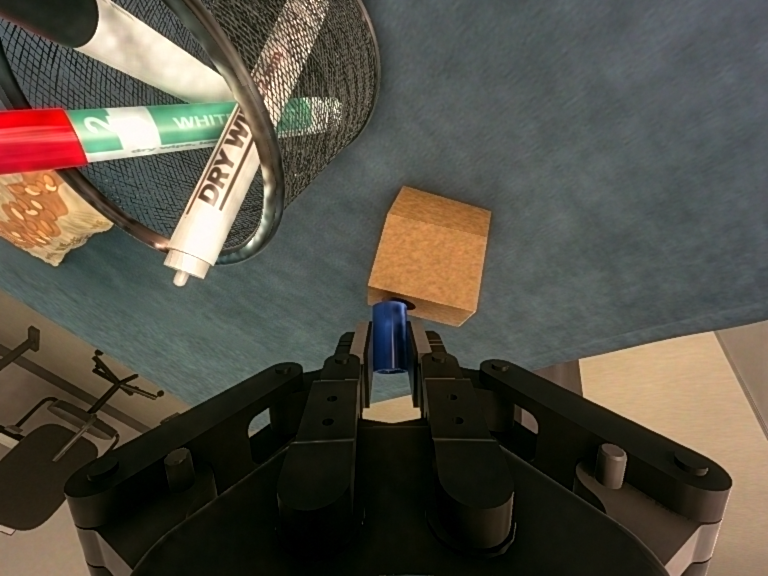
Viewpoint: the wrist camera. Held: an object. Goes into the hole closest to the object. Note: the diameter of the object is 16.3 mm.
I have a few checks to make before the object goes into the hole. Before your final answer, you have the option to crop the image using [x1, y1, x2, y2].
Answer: [310, 240, 460, 390]
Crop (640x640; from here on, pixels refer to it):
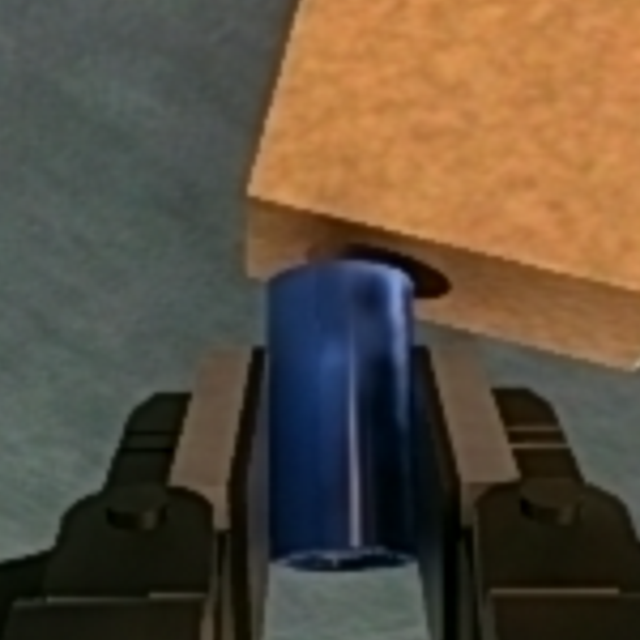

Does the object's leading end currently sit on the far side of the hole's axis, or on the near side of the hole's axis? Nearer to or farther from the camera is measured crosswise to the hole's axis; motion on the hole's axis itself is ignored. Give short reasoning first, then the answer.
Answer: Leading end at [337, 284], hole at [377, 272]
Gap along the axis ≈ 4.3 mm
Pushed straight in, it lands at [346, 248]
Its miss has a component of 16.1 px to the near side
Scale that way ≈ 2.79 px/mm
Offset = 16.1 / 2.79 = 5.8 mm
Final answer: Near side

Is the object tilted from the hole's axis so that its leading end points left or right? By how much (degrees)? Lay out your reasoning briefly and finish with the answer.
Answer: Leading end at [337, 284]
30 mm back along its center line: [344, 561]
If it were straight, that would be at [270, 553]
The difference has a component of 73.6 px right
At about 9.71 px/mm, that's 73.6 / 9.71 = 7.6 mm
Its back end leans asin(7.6 / 30) = 15° that way, so its leading end points left
Final answer: Left, 15 degrees

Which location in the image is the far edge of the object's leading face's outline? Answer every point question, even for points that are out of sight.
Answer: [333, 306]

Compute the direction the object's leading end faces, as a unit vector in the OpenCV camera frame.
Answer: [-0.02, -0.93, 0.36]

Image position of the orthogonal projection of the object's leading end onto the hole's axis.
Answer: [368, 307]

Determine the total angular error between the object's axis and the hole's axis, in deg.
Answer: 15 degrees
